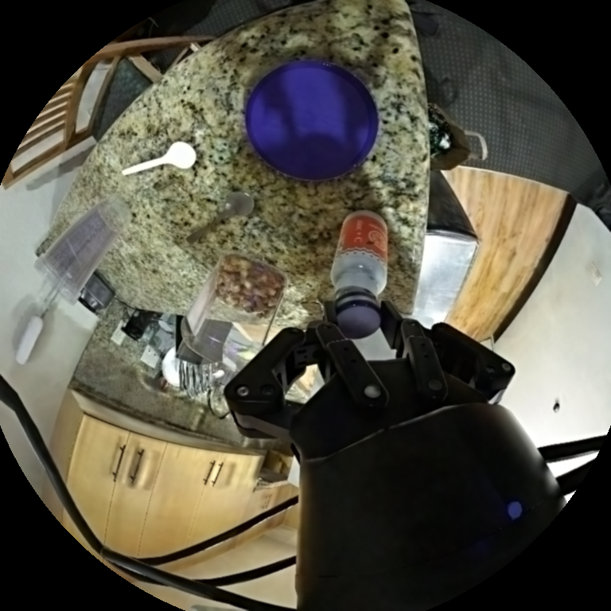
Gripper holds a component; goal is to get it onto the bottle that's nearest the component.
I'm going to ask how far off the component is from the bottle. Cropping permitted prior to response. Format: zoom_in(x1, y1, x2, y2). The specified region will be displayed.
zoom_in(320, 260, 420, 360)
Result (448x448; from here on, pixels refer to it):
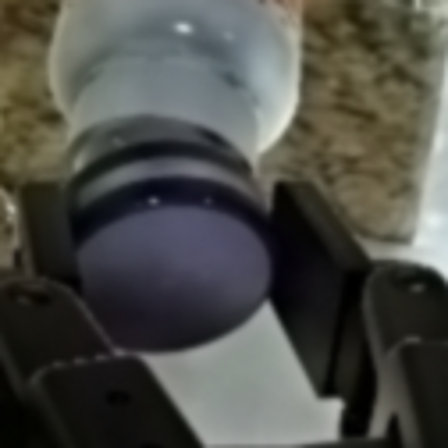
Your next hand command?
Tilt the component's back end 13° left and 13° away from the camera, pivoting on its leading end. Move the component 1 mm left and 2 mm toward the camera. Then push it straight on.
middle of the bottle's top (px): (158, 180)
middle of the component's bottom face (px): (157, 225)
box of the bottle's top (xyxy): [61, 115, 255, 235]
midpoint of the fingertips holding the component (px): (162, 228)
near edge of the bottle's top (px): (167, 116)
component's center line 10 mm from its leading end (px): (164, 264)
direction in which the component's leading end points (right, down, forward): [0.04, -0.67, 0.74]
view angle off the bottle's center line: 53°
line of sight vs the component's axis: 44°
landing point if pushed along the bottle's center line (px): (163, 187)
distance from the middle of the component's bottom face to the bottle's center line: 2 mm
